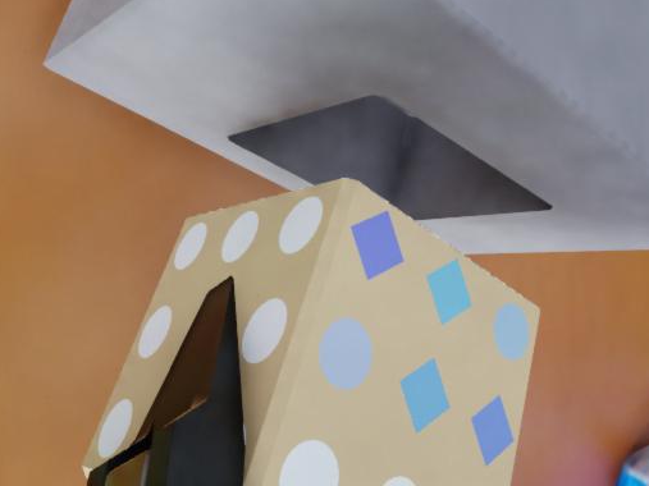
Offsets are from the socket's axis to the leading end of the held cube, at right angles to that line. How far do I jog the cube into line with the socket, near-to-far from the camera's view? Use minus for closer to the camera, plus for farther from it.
+9.0 mm
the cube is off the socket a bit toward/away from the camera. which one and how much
toward, 9.0 mm
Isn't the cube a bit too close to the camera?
Yes
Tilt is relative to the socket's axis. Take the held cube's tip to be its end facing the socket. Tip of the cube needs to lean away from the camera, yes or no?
No
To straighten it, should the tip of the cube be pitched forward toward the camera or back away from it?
The tip should be pitched forward toward the camera.
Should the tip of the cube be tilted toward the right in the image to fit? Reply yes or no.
no
